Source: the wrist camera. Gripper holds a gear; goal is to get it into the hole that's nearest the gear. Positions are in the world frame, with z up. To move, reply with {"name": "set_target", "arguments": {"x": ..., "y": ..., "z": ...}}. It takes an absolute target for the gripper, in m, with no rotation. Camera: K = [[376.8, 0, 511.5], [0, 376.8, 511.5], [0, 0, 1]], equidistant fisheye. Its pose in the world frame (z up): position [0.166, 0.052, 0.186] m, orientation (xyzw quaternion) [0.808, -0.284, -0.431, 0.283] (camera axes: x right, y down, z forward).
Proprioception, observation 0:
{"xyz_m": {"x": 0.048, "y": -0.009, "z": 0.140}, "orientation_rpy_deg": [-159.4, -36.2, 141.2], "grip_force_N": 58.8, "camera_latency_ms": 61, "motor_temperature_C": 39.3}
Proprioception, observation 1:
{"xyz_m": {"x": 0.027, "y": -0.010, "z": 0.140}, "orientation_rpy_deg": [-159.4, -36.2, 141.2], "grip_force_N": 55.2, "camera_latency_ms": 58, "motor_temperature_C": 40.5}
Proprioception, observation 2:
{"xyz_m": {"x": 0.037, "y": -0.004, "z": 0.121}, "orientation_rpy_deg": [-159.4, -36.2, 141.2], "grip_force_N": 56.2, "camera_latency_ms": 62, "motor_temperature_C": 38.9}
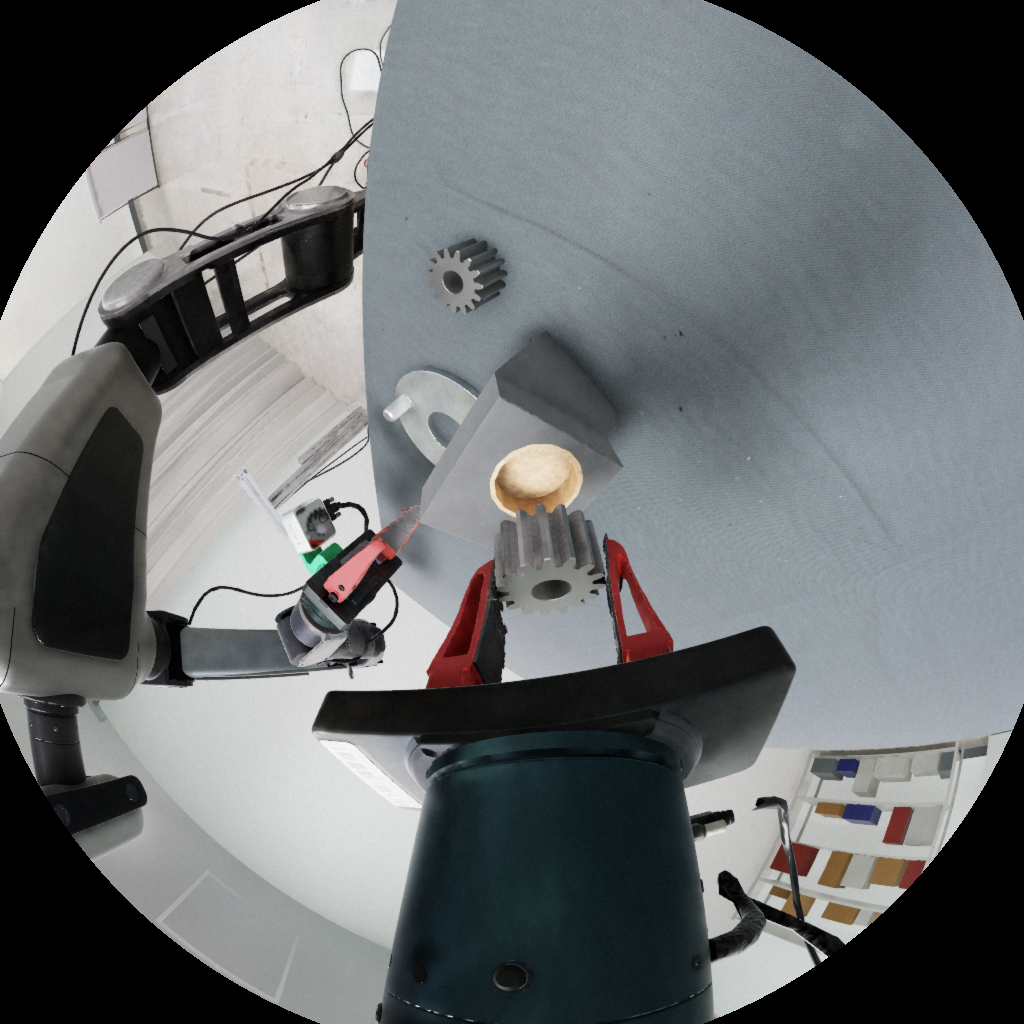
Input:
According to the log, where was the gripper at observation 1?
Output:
{"x": 0.027, "y": -0.010, "z": 0.140}
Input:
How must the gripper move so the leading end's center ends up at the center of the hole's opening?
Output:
{"name": "set_target", "arguments": {"x": 0.009, "y": 0.005, "z": 0.086}}
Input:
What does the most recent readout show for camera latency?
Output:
62 ms
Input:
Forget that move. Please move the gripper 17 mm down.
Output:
{"name": "set_target", "arguments": {"x": 0.037, "y": -0.004, "z": 0.104}}
